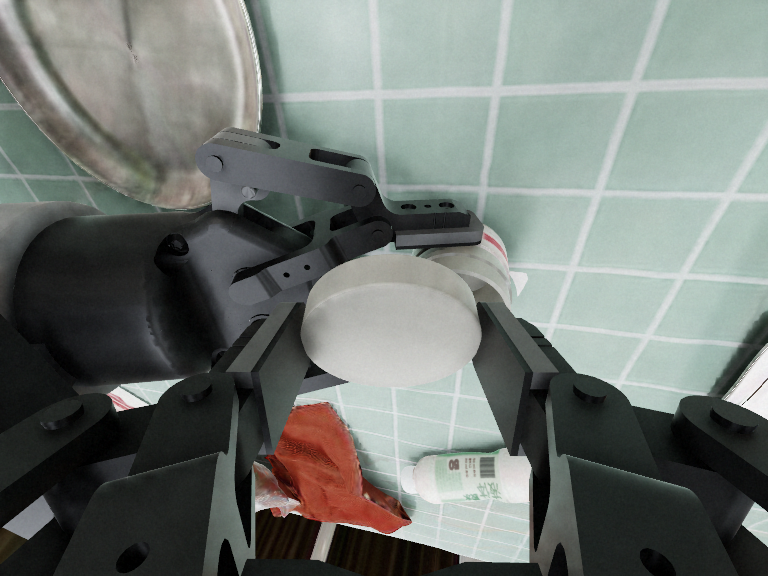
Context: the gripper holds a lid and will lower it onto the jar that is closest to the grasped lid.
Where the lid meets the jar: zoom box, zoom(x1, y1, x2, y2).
zoom(260, 30, 710, 480)
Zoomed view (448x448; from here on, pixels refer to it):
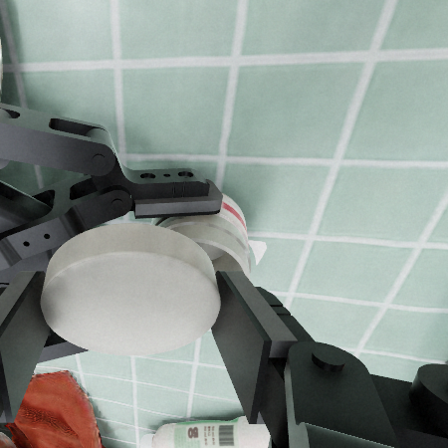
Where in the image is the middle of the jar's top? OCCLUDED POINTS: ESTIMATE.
(192, 283)
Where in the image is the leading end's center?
(130, 285)
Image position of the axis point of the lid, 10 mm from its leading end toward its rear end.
(130, 311)
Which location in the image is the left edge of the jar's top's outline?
(139, 273)
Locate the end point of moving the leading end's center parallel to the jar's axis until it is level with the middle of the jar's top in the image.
(145, 234)
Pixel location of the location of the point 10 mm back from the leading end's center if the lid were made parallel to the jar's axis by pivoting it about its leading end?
(123, 307)
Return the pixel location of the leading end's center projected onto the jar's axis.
(188, 340)
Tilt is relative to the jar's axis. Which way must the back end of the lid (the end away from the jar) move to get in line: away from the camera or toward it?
Toward it
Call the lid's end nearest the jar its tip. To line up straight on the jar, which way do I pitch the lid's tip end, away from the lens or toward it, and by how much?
Away from the lens, 9°
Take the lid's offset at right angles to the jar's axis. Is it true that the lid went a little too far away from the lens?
No
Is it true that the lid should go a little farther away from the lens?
Yes
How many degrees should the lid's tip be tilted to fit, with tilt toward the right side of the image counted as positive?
12°
